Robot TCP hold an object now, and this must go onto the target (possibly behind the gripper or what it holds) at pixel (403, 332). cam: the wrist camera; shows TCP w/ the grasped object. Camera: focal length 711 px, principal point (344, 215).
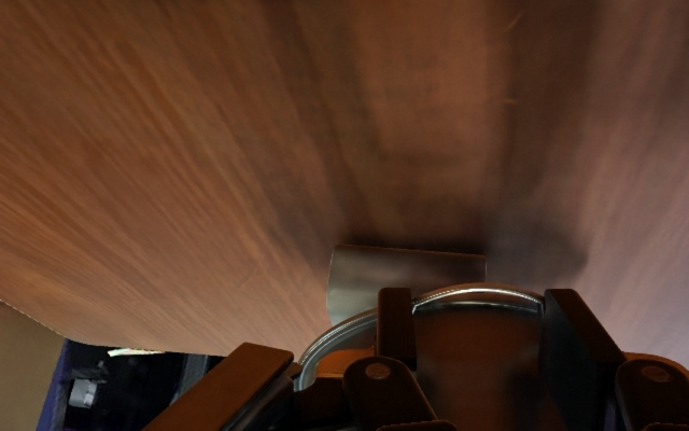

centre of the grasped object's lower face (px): (450, 381)
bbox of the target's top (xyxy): [324, 309, 483, 352]
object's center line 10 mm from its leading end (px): (453, 411)
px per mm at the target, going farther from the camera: 0.9
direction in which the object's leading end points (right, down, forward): [0.00, -0.76, 0.64]
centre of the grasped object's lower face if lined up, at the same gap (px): (399, 376)
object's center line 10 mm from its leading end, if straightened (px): (448, 414)
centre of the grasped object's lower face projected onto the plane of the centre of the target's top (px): (453, 335)
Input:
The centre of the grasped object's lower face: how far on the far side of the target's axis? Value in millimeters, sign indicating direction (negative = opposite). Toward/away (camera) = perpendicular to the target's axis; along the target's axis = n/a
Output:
-1.5
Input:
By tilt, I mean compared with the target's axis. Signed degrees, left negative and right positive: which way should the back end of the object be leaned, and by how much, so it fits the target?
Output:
-8°
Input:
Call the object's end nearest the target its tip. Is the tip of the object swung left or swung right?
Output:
It's swung left.
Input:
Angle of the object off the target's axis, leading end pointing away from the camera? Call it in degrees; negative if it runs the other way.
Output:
+14
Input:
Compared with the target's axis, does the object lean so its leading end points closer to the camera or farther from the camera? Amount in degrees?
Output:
farther, 14°
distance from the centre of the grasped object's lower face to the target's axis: 15.8 mm
